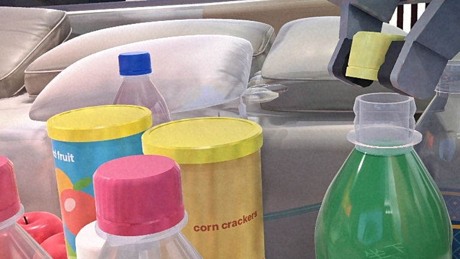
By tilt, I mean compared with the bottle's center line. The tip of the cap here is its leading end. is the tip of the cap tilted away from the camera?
no
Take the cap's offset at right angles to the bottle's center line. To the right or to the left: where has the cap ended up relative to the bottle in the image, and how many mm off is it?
To the left, 1 mm
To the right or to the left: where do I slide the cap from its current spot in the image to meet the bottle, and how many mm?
To the right, 1 mm
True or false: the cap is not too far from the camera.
True
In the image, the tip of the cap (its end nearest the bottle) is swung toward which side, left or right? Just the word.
left
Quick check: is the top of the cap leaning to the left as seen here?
No.
